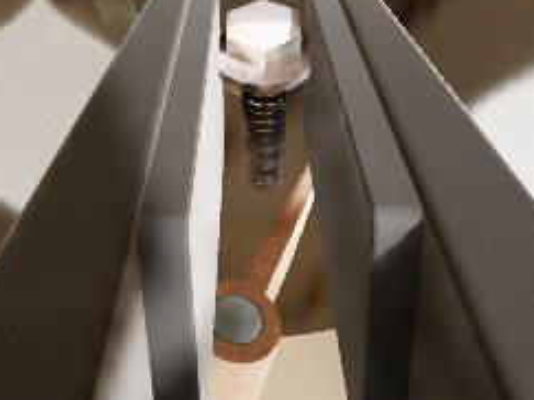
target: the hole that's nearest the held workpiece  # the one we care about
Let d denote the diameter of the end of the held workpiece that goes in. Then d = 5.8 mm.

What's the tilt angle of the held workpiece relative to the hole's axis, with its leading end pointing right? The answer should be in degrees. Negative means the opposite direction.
+11
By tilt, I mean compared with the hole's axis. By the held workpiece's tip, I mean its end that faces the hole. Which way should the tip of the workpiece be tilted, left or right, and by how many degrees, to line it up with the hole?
Left, 11 degrees
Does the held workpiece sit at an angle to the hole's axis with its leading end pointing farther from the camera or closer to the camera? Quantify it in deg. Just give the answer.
16° farther
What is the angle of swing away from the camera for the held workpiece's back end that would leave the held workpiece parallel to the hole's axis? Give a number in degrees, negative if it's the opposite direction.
+16
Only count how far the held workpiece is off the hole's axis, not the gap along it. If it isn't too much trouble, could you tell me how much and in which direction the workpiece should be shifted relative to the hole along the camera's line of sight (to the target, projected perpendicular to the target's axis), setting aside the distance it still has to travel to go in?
3.2 mm away from the camera
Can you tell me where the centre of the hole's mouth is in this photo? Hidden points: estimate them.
(236, 318)
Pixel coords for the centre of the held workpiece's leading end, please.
(264, 177)
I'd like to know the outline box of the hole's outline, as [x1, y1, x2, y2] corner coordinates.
[210, 295, 261, 343]
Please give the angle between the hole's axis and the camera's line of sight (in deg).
41
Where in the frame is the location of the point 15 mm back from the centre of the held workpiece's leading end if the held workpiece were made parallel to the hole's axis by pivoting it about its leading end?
(292, 89)
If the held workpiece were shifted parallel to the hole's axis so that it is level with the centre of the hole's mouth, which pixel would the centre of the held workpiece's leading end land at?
(215, 329)
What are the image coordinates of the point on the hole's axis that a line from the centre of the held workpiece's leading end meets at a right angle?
(285, 170)
